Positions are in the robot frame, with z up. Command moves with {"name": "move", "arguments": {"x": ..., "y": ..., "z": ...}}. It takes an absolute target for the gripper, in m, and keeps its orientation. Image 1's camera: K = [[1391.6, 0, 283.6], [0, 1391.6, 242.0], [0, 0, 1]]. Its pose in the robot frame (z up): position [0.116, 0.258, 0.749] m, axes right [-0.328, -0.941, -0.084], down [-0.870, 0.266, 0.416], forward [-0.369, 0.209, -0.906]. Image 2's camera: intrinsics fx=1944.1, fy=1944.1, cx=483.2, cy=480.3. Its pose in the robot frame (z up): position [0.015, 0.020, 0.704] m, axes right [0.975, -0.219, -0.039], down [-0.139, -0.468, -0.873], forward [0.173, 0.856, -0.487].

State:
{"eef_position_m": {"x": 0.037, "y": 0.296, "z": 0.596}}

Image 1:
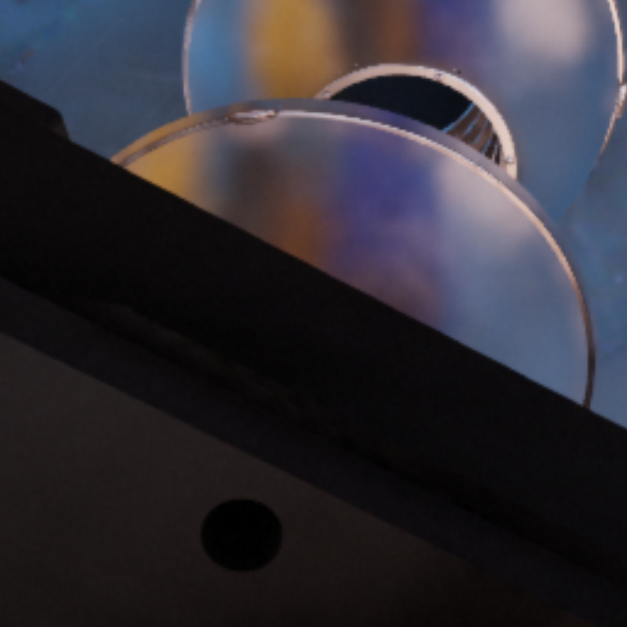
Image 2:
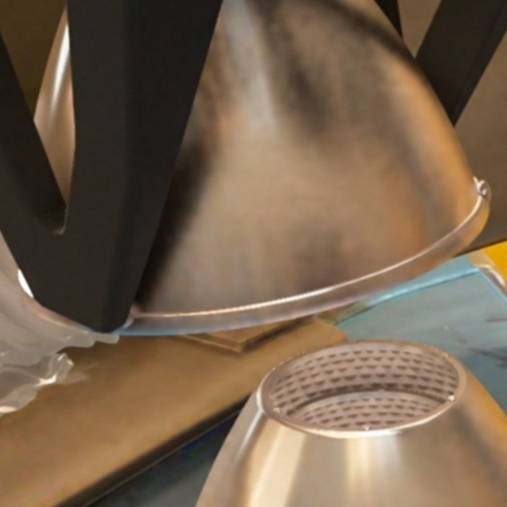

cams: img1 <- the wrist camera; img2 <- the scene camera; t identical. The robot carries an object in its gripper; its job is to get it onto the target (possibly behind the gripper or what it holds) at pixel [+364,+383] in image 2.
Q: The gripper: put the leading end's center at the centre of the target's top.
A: {"name": "move", "arguments": {"x": 0.050, "y": 0.281, "z": 0.578}}
